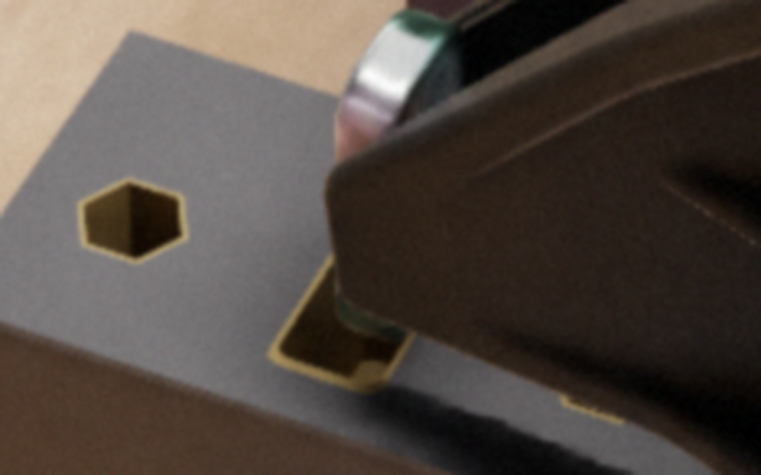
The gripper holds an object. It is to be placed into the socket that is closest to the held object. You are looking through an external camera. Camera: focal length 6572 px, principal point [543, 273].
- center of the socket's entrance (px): [370, 298]
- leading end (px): [400, 301]
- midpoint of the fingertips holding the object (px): [375, 170]
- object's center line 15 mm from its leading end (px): [400, 155]
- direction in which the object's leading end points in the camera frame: [-0.01, 0.69, 0.72]
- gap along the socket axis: 2 mm
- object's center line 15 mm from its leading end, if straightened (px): [402, 154]
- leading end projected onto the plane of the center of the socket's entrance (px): [400, 316]
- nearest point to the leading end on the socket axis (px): [370, 284]
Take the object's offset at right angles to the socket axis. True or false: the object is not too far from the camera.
True
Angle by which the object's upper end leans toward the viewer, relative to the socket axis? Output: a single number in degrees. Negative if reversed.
0
